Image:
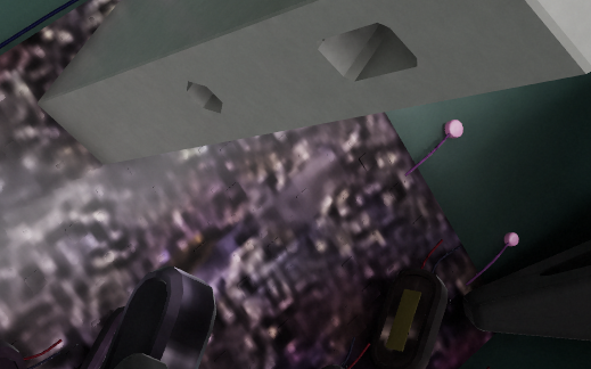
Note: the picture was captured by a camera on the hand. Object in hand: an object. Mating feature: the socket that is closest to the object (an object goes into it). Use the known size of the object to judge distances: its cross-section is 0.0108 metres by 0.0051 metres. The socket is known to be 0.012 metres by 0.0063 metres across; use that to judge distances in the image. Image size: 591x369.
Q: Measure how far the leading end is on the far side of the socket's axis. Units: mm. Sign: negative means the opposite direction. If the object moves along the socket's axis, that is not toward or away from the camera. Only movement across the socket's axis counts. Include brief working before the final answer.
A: Leading end at [184, 272], socket at [365, 53]
Gap along the axis ≈ 29.5 mm
Pushed straight in, it lands at [339, 51]
Its miss has a component of 12.8 px farther from the camera
Scale that way ≈ 5.09 px/mm
Offset = 12.8 / 5.09 = 2.5 mm
Final answer: +2.5
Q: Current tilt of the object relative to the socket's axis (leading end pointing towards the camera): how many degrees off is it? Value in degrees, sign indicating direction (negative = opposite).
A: +9
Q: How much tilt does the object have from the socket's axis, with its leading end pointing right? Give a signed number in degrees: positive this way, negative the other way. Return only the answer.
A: -14
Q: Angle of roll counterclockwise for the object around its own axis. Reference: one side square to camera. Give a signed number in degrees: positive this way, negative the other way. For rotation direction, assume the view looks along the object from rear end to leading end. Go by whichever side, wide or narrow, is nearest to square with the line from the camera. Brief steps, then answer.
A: Across its leading end, its midline runs from [162, 262] to [206, 282]
Square to the camera, that would run from [160, 263] to [209, 282]
So it's rolled about 26° clockwise
Final answer: -26
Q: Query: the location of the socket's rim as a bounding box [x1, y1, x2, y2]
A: [311, 20, 423, 82]
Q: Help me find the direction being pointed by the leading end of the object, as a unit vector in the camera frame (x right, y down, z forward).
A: [0.36, -0.92, 0.17]
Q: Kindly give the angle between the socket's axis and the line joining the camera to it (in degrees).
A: 59
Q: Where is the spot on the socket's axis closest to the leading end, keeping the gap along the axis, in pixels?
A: [208, 280]
